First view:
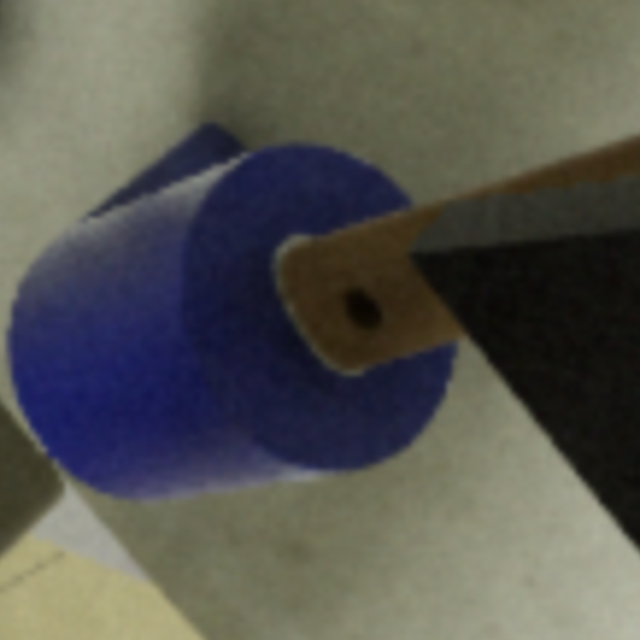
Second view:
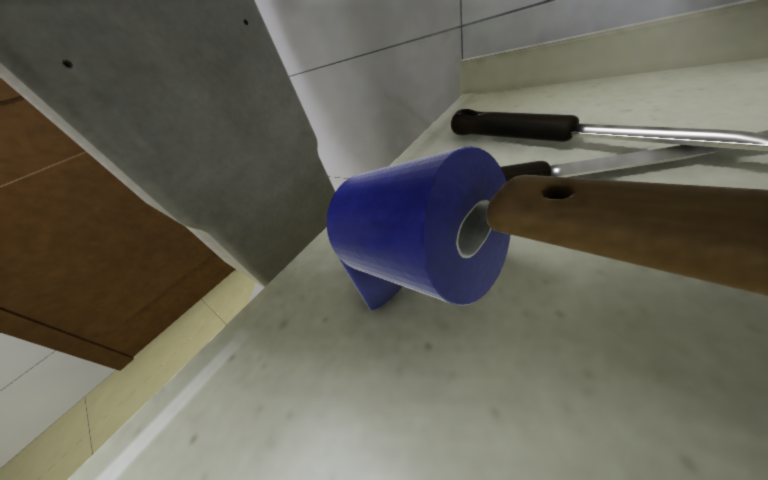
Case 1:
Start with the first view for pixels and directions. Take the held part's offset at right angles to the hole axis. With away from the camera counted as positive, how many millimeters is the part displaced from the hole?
-9 mm
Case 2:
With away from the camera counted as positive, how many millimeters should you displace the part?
9 mm
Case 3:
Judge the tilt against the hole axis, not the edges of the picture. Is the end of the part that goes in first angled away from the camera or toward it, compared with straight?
toward
